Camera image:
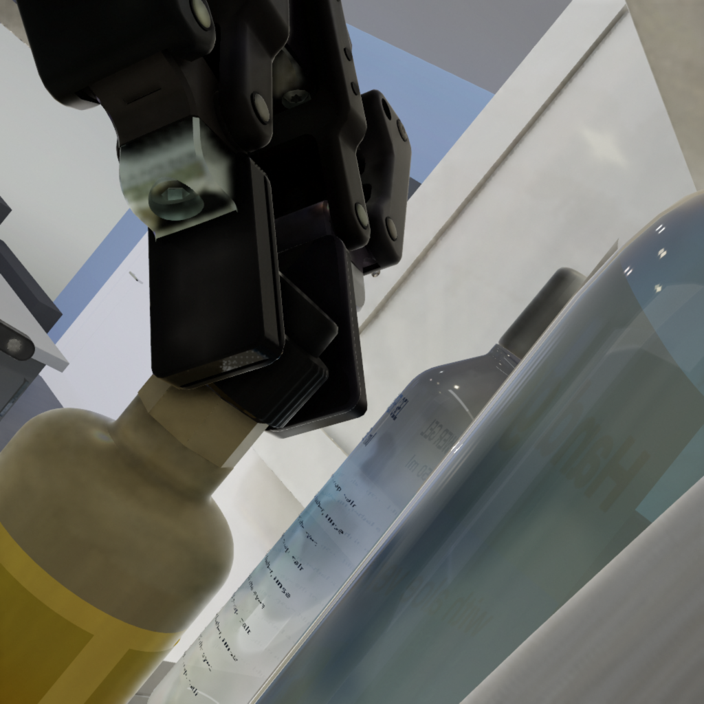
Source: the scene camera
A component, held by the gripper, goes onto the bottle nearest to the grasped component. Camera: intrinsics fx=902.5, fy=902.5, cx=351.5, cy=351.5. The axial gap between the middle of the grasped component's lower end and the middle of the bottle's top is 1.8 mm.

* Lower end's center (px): [226, 377]
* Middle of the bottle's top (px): [222, 386]
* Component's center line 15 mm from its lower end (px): [281, 317]
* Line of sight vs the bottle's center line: 82°
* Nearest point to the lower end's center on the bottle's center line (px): [228, 379]
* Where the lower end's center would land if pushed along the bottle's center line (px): [220, 385]
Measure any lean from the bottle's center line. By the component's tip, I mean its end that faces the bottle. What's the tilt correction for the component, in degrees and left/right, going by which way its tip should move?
3° right
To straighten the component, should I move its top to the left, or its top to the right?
Top to the left
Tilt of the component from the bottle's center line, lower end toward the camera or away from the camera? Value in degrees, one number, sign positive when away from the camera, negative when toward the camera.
1
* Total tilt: 3°
